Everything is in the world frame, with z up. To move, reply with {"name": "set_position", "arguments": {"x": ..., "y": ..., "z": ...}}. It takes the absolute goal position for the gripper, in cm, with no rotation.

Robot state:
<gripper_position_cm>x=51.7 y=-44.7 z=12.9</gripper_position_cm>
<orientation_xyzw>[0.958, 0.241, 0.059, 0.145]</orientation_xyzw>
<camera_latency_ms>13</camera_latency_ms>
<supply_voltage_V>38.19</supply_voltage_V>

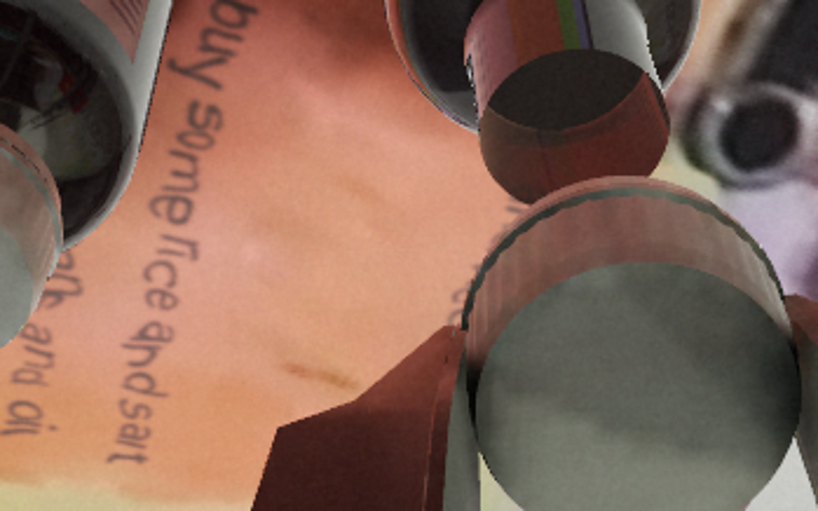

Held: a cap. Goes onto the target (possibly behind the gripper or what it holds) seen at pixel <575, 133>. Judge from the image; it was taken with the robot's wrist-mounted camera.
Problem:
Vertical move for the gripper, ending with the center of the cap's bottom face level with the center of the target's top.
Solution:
{"name": "set_position", "arguments": {"x": 51.7, "y": -44.7, "z": 9.7}}
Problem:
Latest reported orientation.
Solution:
[0.958, 0.241, 0.059, 0.145]
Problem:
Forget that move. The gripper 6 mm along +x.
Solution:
{"name": "set_position", "arguments": {"x": 52.3, "y": -44.7, "z": 12.9}}
